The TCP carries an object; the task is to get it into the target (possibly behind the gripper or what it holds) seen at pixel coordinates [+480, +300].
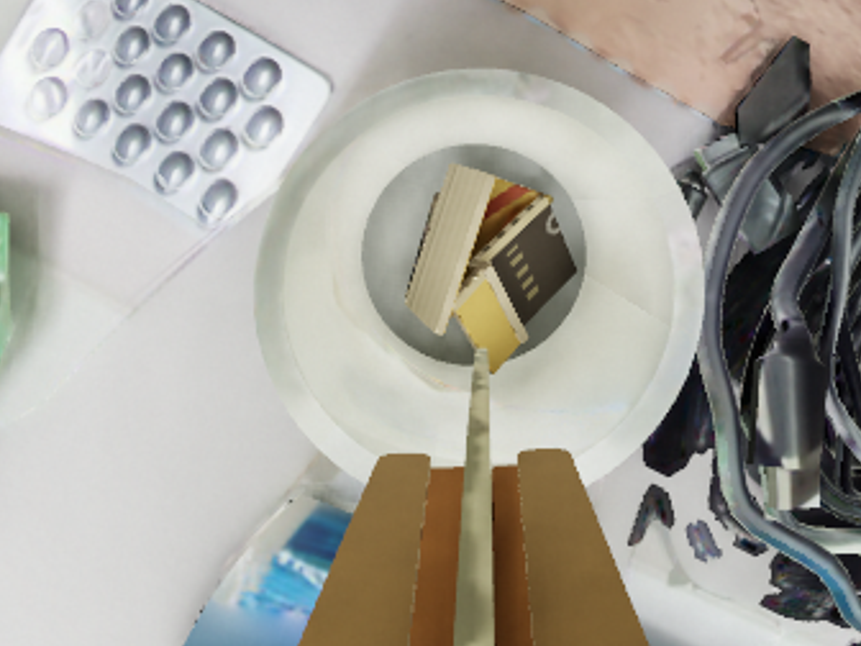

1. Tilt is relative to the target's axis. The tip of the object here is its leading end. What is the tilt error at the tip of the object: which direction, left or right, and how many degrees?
Right, 2°
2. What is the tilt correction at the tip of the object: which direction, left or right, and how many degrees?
Left, 2°
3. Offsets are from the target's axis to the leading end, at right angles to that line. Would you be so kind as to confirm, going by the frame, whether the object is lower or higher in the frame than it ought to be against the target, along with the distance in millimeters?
Lower, 8.5 mm
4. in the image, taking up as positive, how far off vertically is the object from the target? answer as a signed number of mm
-8.5 mm
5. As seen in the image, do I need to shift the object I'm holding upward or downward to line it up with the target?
upward
